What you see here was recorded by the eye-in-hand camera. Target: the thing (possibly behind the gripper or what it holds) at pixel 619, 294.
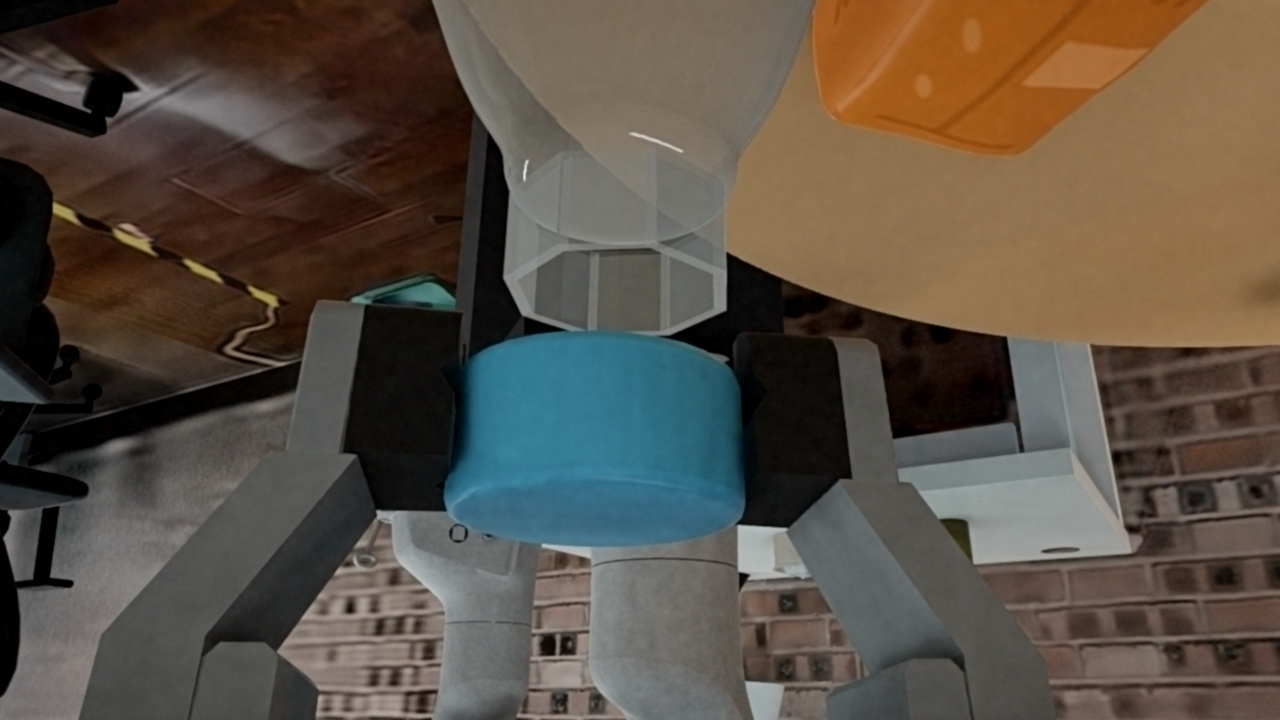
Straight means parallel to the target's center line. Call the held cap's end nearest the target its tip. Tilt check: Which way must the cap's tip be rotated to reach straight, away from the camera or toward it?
The tip must be rotated 2° toward the camera.

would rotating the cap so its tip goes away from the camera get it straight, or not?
no

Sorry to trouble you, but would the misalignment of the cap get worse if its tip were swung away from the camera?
Yes

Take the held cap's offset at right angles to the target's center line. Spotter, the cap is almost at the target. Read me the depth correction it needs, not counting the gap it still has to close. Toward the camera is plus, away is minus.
+2.5 mm

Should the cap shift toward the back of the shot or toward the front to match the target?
Toward the front

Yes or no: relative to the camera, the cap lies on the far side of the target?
Yes

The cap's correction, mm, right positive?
2.0 mm

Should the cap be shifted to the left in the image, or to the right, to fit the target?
It should be shifted to the right.
